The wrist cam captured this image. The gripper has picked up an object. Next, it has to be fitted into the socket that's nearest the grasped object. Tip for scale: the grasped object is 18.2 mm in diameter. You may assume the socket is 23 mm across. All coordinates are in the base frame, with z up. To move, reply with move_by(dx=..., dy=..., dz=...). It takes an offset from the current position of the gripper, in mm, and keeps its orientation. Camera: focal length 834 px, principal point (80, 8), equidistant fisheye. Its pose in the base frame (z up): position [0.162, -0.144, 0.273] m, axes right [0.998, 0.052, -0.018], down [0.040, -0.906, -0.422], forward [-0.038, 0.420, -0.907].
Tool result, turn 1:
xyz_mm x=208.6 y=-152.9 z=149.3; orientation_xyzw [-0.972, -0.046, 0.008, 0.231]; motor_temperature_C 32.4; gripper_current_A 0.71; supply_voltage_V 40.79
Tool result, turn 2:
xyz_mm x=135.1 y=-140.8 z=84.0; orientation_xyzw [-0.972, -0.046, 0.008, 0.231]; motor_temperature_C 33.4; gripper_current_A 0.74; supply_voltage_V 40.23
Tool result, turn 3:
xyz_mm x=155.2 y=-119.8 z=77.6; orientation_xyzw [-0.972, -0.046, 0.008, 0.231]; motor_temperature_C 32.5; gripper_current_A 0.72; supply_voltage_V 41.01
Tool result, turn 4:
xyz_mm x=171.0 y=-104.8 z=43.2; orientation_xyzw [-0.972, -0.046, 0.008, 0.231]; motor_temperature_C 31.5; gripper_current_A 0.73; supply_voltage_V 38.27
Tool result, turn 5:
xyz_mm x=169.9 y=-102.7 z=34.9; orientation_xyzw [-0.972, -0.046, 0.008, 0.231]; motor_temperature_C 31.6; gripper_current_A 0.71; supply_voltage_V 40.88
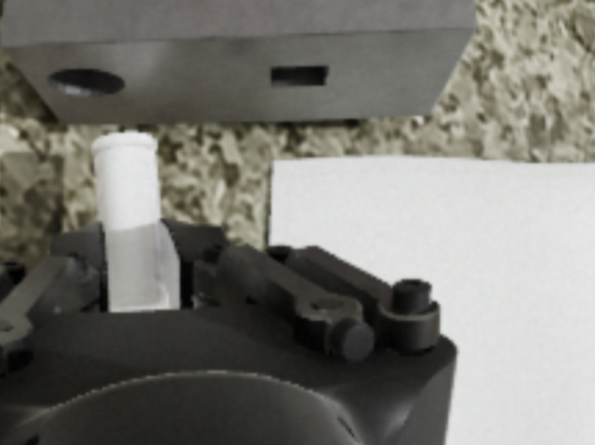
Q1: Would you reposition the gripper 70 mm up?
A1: move_by(dx=0.0, dy=0.0, dz=70.0)
